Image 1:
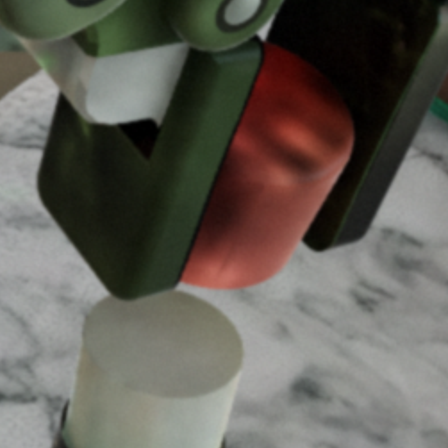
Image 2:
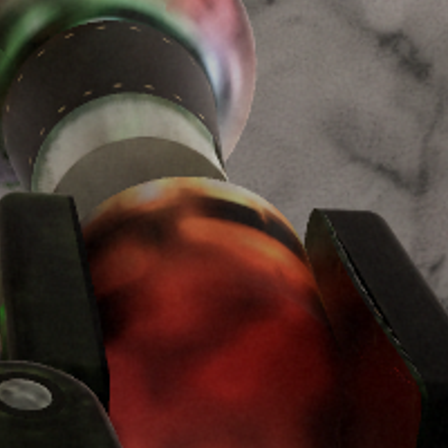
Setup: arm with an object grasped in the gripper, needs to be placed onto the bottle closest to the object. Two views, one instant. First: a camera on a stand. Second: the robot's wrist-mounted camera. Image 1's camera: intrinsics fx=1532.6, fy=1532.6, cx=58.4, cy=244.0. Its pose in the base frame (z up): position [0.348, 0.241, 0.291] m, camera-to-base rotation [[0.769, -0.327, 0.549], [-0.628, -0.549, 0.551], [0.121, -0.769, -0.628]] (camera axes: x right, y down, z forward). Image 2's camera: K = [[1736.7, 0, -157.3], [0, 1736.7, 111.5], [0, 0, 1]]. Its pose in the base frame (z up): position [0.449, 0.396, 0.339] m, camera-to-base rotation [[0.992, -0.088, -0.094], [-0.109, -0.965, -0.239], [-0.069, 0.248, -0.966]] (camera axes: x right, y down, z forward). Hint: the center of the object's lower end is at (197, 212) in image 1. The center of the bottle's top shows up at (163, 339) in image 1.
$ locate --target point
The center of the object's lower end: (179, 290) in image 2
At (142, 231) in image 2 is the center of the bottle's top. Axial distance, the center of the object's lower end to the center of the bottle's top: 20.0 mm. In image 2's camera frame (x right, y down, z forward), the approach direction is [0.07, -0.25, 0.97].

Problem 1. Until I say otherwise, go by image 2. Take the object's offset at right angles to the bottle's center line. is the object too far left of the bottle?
no

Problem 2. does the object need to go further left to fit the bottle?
yes

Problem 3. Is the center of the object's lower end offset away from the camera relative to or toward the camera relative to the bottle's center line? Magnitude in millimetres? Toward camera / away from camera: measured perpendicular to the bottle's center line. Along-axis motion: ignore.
toward, 0.1 mm

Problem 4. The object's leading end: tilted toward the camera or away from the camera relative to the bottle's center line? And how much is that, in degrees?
toward, 10.1°
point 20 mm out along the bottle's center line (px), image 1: (191, 218)
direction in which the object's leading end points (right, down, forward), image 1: [-0.24, 0.66, 0.71]
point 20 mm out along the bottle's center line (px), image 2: (162, 296)
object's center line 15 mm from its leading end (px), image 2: (201, 376)
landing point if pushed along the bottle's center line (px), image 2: (157, 226)
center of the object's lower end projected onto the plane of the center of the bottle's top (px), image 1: (170, 333)
